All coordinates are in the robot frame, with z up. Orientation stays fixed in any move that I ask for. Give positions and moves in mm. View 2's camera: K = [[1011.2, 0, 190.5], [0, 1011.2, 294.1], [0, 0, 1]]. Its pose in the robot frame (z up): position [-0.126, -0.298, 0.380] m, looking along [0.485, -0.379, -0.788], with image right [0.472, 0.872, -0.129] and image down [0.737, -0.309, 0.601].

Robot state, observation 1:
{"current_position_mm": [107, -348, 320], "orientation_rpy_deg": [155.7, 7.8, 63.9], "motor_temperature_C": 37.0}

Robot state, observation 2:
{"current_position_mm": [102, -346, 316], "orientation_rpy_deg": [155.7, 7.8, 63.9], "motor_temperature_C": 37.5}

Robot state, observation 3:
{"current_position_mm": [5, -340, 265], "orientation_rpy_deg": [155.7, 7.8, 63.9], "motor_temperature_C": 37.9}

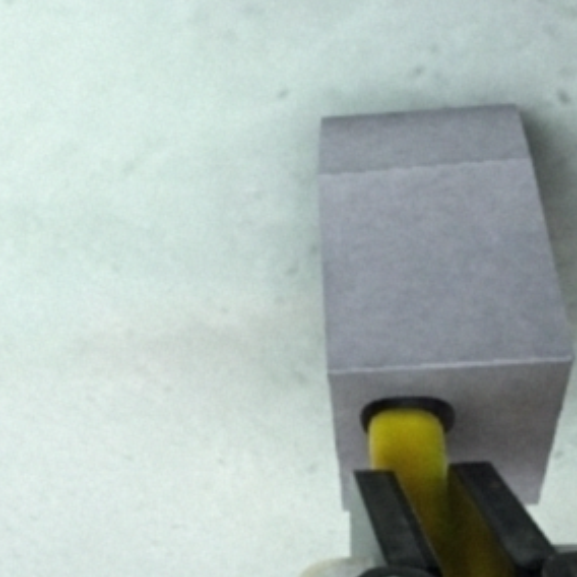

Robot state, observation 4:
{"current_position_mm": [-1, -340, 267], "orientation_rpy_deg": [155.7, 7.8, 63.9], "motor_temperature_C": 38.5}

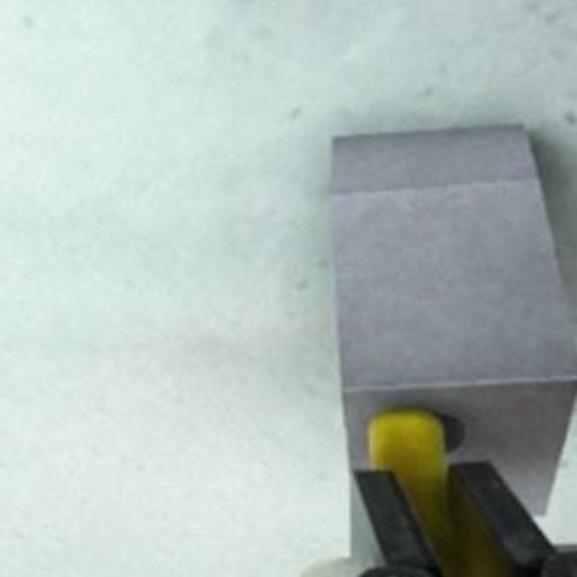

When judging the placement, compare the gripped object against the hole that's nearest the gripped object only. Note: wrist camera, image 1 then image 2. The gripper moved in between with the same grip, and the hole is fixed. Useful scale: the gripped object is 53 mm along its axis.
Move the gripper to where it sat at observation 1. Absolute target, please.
[107, -348, 320]
